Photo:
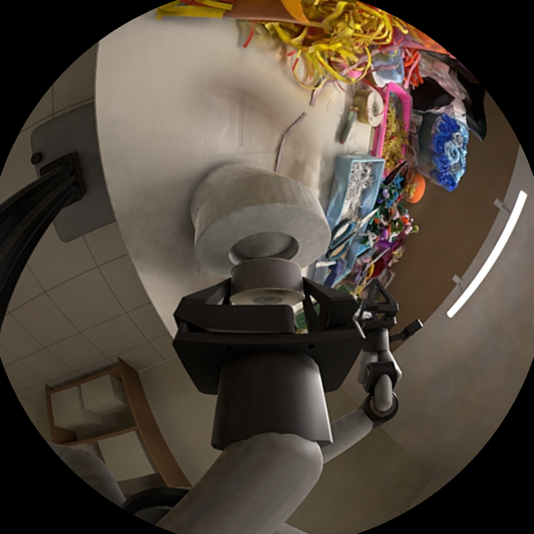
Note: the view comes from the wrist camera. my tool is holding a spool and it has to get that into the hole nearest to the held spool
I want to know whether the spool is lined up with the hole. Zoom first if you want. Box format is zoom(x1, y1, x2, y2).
zoom(210, 180, 350, 320)
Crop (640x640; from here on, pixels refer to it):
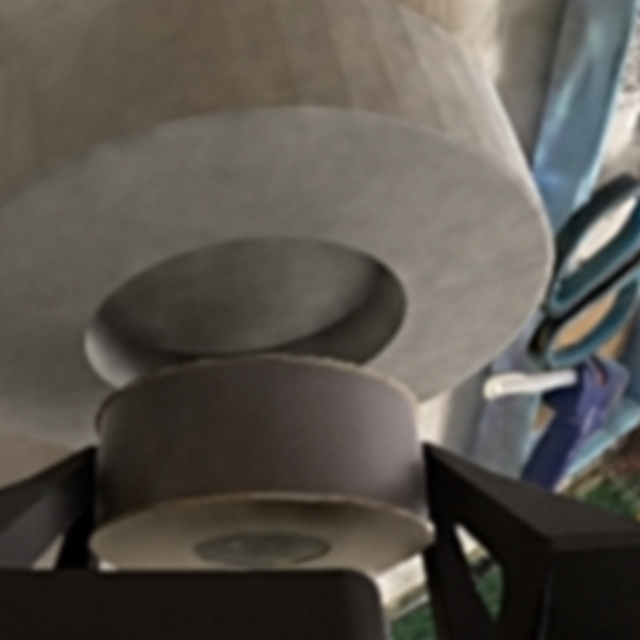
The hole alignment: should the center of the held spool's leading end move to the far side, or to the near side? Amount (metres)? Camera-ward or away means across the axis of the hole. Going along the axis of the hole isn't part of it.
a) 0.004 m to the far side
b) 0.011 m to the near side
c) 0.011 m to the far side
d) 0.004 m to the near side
d
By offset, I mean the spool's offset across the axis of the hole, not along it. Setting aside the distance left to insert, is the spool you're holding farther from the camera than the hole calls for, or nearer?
Farther
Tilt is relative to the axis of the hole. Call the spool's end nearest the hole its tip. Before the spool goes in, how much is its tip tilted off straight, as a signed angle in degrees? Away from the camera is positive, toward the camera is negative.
-1.7°
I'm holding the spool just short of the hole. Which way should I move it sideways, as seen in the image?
Right.
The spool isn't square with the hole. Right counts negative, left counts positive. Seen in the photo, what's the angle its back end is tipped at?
6.9°
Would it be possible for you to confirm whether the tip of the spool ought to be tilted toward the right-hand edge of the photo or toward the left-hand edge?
It ought to be tilted toward the left-hand edge.
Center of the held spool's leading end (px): (258, 428)
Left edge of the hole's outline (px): (90, 360)
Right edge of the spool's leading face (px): (420, 421)
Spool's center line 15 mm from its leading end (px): (260, 496)
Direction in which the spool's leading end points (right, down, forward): [-0.02, -0.91, 0.41]
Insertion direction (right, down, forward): [-0.14, -0.89, 0.44]
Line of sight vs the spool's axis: 67.8°
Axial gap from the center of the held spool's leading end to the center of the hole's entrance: 0.021 m
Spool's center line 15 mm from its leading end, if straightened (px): (269, 494)
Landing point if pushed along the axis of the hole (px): (245, 344)
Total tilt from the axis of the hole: 7.1°
